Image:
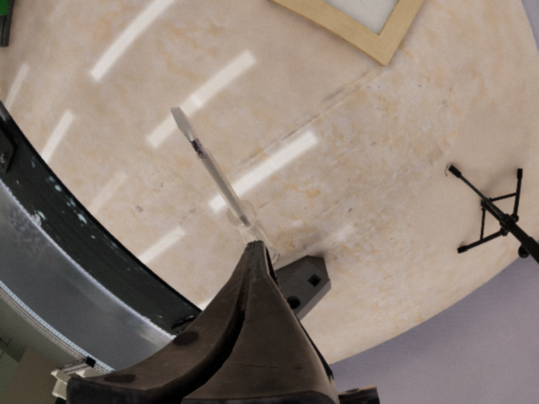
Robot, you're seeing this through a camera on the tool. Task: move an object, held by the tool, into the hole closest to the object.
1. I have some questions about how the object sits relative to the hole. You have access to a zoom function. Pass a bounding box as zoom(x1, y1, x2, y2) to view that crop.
zoom(200, 180, 330, 310)
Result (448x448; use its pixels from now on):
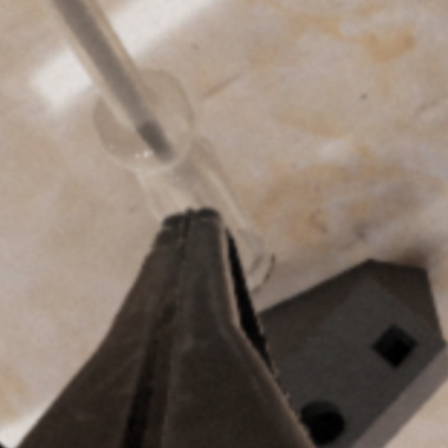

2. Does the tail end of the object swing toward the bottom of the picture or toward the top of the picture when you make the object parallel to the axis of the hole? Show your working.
Leading end at (242, 268)
50 mm back along its center line: (182, 178)
If it were straight, that would be at (170, 154)
The difference has a component of 25.1 px toward the bottom of the picture
At about 5.49 px/mm, that's 25.1 / 5.49 = 4.6 mm
Its tail end leans asin(4.6 / 50) = 5° that way, so its leading end points toward the top of the picture
Final answer: Up

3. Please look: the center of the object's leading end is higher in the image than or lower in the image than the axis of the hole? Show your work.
Leading end at (242, 268), hole at (320, 422)
Gap along the axis ≈ 122.1 mm
Pushed straight in, it lands at (329, 403)
Its miss has a component of 18.5 px toward the top of the picture
Scale that way ≈ 2.93 px/mm
Offset = 18.5 / 2.93 = 6.3 mm
Final answer: Higher

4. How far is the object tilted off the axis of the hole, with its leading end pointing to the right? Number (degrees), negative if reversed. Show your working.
Leading end at (242, 268)
50 mm back along its center line: (182, 178)
If it were straight, that would be at (170, 154)
The difference has a component of 12.9 px to the right
At about 5.97 px/mm, that's 12.9 / 5.97 = 2.2 mm
Its tail end leans asin(2.2 / 50) = 3° that way, so its leading end points to the left
Final answer: -3

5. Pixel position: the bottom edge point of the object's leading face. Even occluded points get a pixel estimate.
(242, 298)

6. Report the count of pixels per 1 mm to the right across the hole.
3.0

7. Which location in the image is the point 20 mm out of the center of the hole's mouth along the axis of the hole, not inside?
(310, 409)

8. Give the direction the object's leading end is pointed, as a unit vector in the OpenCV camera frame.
[0.19, 0.47, 0.86]

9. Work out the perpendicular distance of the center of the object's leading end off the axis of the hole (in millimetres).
7.0 mm
